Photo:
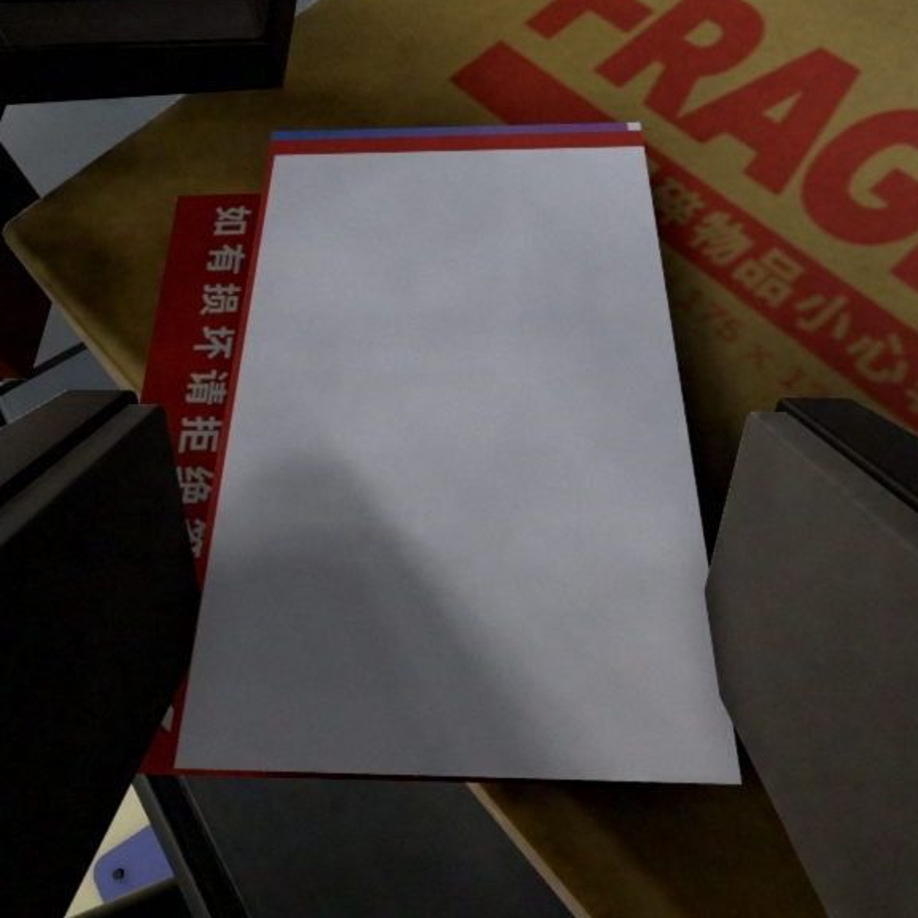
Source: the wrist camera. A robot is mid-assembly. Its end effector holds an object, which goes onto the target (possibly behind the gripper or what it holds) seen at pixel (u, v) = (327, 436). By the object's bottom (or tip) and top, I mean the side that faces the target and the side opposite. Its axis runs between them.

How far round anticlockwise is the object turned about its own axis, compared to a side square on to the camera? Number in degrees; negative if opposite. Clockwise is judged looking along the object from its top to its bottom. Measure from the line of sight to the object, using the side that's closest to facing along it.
-1

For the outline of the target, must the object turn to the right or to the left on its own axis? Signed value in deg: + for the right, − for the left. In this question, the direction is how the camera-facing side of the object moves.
0

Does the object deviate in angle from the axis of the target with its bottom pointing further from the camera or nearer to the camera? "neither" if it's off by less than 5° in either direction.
neither

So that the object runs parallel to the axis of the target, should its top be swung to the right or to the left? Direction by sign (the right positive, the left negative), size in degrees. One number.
-1

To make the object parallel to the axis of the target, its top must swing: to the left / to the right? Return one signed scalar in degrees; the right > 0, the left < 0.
-1

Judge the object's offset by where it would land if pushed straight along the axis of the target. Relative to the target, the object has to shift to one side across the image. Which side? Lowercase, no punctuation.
left

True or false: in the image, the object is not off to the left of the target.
True
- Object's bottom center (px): [450, 379]
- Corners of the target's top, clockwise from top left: [176, 193], [521, 184], [544, 787], [67, 775]
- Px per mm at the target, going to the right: 7.5
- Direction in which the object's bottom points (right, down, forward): [0.05, 0.40, 0.91]
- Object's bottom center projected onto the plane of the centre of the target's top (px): [451, 412]
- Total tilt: 4°
